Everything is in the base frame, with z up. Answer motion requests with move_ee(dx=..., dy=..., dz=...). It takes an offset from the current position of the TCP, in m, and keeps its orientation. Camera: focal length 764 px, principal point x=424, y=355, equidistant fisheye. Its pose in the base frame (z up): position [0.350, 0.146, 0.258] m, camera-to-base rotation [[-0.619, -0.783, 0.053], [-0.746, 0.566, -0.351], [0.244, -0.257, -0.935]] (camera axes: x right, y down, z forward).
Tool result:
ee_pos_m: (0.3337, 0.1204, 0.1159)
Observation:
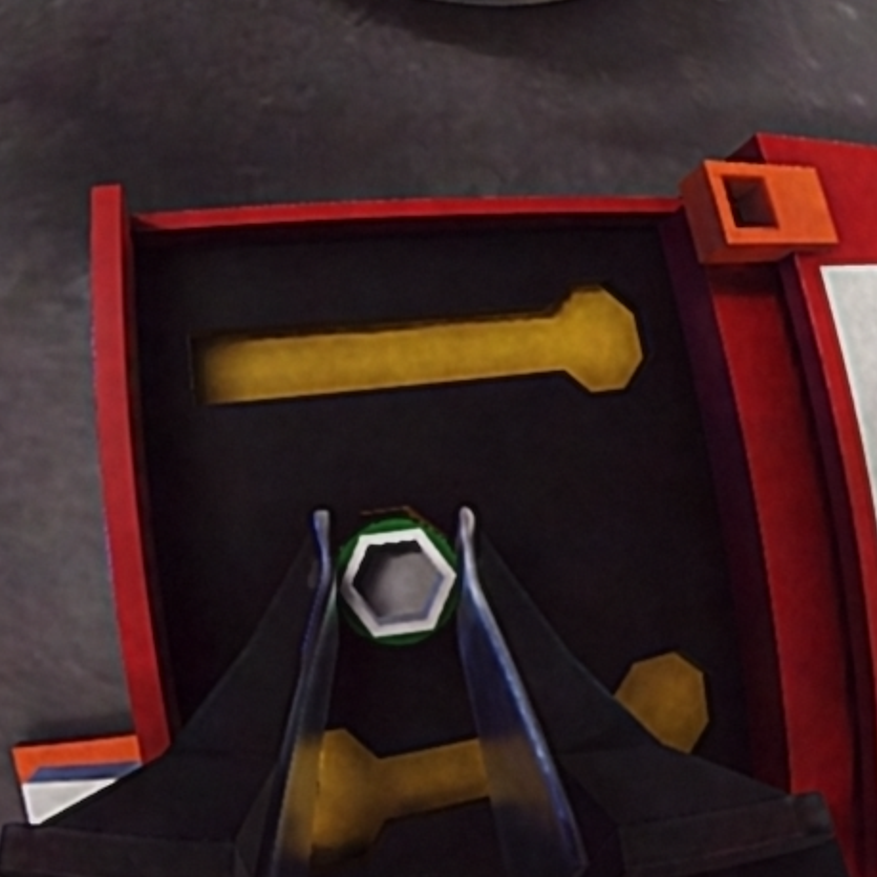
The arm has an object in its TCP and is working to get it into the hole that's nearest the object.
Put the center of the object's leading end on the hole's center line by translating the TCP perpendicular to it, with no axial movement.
move_ee(dx=-0.0009, dy=-0.0014, dz=0.0000)
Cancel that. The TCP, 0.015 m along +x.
move_ee(dx=0.0150, dy=0.0000, dz=0.0000)
